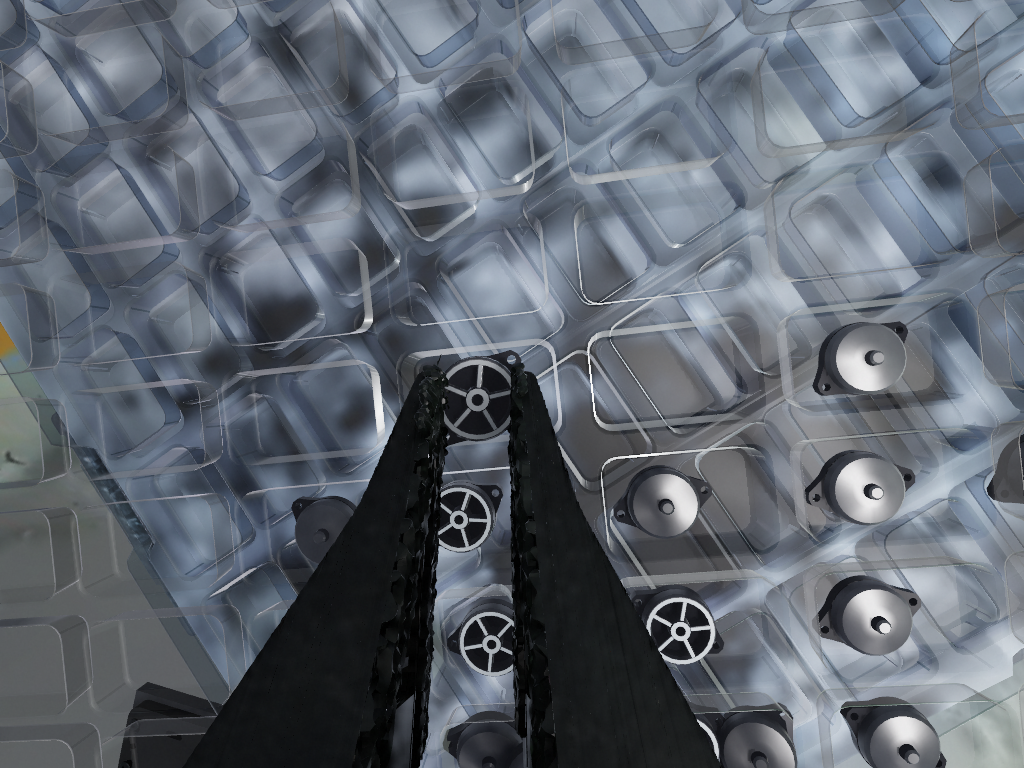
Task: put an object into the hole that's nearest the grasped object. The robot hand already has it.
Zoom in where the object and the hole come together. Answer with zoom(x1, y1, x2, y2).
zoom(330, 150, 660, 480)
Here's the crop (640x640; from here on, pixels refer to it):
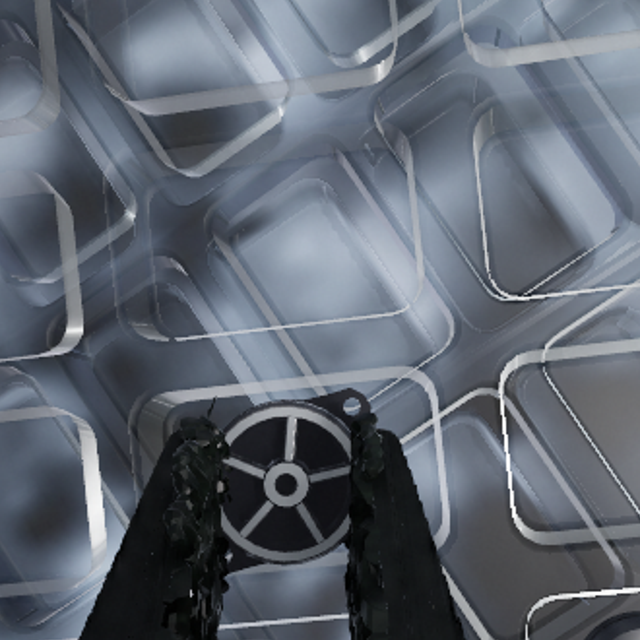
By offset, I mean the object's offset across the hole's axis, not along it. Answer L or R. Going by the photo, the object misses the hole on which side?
R
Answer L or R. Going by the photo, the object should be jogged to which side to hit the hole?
L
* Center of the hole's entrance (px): x=290, y=473
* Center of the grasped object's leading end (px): x=288, y=479
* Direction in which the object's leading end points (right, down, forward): [-0.03, -0.06, 1.00]
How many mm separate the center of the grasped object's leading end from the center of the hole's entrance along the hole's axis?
Hard to tell from nearly end-on: about 11 to 25 mm. A side view would help.
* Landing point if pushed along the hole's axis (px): x=305, y=475
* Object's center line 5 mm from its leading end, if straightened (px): x=281, y=481
